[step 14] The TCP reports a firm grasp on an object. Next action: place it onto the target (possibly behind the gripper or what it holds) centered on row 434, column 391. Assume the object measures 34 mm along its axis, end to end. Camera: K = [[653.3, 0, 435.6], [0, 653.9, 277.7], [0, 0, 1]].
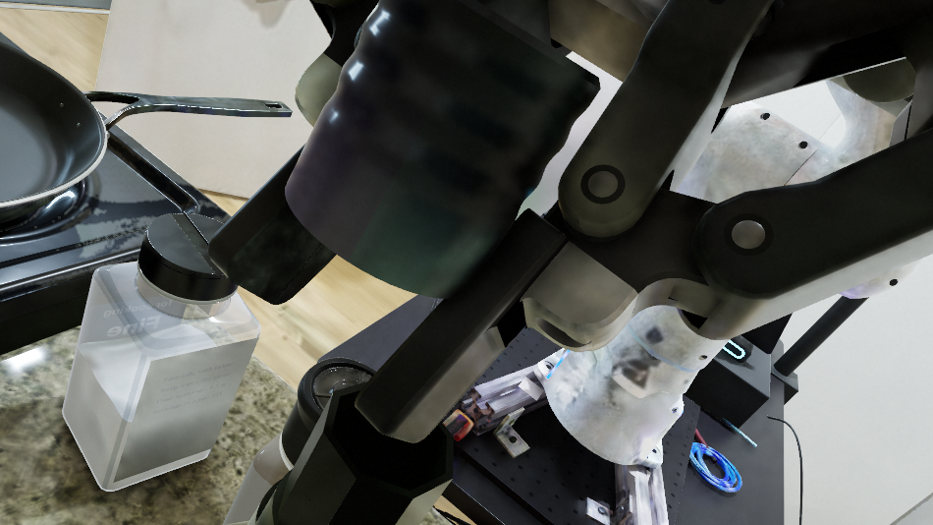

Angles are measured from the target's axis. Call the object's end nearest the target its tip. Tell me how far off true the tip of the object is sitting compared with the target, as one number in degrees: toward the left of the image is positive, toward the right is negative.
3°
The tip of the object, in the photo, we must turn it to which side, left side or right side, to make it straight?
right
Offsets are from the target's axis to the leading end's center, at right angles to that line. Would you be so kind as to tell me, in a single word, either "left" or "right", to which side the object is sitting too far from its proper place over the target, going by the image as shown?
left
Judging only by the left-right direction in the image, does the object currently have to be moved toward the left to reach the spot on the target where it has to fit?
No
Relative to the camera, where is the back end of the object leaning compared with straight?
Away from the camera
